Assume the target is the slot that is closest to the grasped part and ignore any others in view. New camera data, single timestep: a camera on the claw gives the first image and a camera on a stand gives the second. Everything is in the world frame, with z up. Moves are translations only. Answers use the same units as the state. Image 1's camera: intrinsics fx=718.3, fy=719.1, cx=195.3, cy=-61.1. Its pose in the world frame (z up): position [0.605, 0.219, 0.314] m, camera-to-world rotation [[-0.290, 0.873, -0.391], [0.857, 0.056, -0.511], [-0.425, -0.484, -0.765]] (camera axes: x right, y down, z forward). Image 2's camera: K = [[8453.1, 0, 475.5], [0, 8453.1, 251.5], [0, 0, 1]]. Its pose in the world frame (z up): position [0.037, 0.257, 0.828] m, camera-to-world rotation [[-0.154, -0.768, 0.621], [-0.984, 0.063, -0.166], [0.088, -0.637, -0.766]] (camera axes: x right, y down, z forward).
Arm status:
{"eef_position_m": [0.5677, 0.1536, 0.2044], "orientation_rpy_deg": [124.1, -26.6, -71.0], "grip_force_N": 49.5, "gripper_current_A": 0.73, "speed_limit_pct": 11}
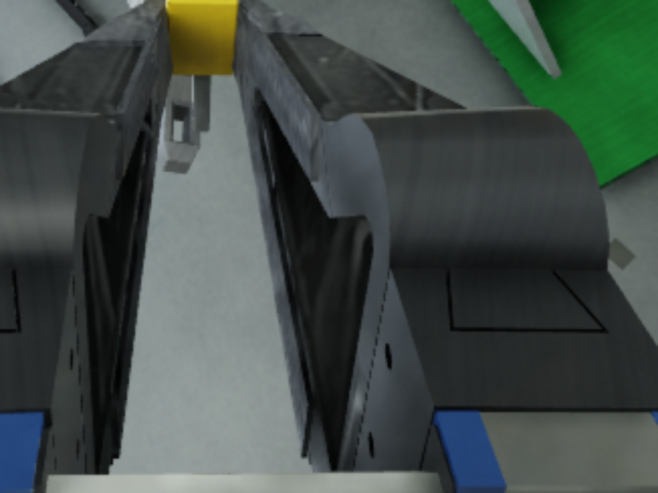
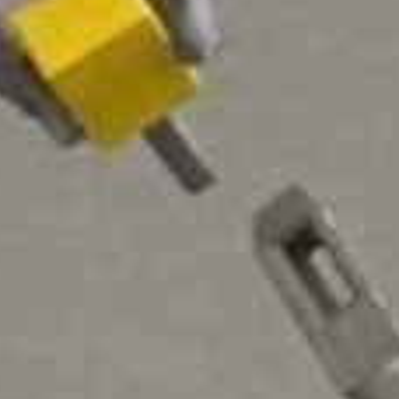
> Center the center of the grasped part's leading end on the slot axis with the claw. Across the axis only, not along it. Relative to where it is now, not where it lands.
[-0.0085, -0.0038, -0.0016]
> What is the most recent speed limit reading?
11%
